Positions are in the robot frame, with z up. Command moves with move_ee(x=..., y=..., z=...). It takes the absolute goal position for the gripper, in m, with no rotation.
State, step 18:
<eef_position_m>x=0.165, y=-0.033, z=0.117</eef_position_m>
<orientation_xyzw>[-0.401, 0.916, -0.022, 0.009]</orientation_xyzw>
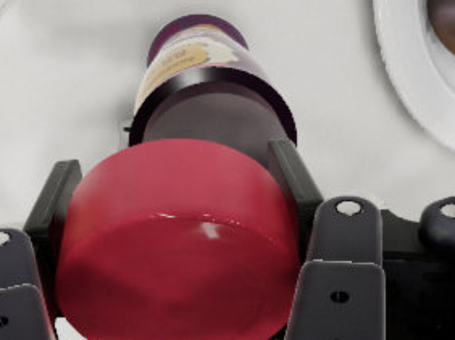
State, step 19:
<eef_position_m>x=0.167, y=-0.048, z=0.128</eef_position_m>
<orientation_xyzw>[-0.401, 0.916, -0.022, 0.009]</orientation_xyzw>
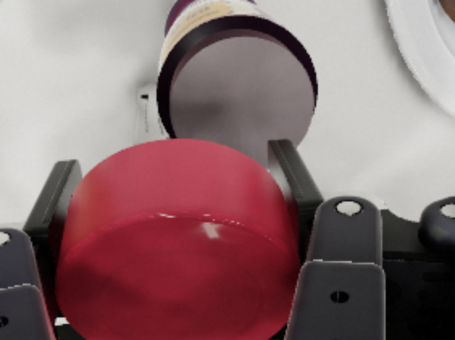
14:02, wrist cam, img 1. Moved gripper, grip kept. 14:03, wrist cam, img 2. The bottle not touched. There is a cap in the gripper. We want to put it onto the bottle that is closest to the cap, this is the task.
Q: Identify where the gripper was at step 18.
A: x=0.165, y=-0.033, z=0.117

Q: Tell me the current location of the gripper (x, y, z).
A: x=0.167, y=-0.048, z=0.128
